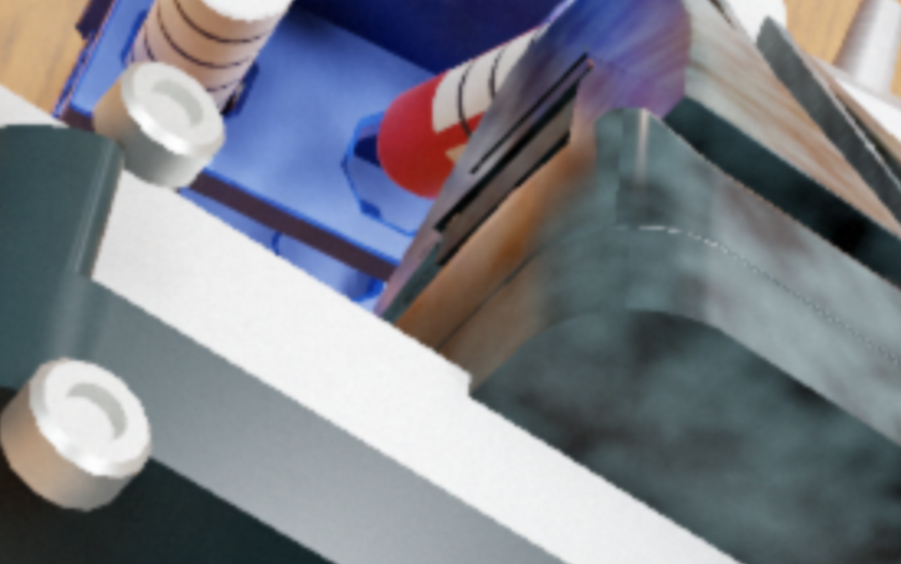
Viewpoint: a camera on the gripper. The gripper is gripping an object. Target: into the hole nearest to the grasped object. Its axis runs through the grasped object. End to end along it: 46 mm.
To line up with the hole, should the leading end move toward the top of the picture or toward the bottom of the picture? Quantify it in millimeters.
up, 2 mm

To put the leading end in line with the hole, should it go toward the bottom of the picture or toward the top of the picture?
up

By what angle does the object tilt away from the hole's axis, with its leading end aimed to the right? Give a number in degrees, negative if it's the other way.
-9.3

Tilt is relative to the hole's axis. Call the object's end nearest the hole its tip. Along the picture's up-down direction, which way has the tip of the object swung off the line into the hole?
Upward

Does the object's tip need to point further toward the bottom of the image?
Yes

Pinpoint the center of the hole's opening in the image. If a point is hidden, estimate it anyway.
x=408, y=170

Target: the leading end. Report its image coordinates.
x=414, y=150

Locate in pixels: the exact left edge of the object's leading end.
x=369, y=142

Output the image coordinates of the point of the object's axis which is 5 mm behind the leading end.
x=443, y=137

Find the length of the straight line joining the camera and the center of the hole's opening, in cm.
23.2 cm

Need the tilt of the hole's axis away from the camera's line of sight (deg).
26.9°

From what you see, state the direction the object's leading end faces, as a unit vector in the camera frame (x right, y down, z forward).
[-0.48, 0.22, 0.85]

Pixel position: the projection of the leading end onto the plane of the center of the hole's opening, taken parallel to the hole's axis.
x=380, y=188

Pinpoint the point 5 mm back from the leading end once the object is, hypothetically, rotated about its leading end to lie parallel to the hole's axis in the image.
x=433, y=128

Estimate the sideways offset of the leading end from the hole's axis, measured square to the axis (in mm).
3 mm
